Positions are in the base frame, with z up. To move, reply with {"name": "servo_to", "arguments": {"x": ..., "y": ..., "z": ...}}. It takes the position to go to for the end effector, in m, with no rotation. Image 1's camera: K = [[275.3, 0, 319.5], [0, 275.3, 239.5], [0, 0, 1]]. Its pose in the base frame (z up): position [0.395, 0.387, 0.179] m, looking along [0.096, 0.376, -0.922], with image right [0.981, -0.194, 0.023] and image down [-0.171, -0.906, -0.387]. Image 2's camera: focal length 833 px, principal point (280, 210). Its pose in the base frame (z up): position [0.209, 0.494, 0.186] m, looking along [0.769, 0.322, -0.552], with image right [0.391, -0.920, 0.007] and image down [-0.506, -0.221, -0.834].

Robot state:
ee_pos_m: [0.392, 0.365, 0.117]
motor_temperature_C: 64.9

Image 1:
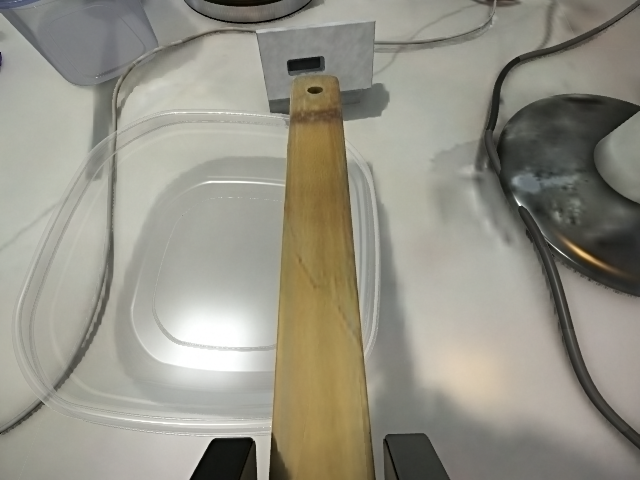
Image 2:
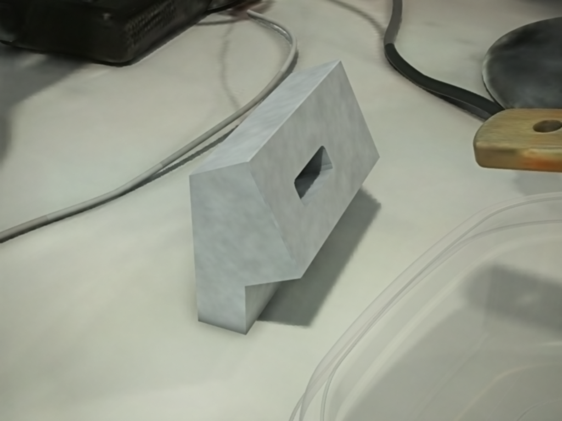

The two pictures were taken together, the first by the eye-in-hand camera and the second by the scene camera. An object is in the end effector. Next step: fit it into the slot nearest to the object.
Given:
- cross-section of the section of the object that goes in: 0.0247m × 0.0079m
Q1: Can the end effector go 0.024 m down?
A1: {"name": "servo_to", "arguments": {"x": 0.392, "y": 0.365, "z": 0.093}}
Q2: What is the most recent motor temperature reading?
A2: 64.9 C
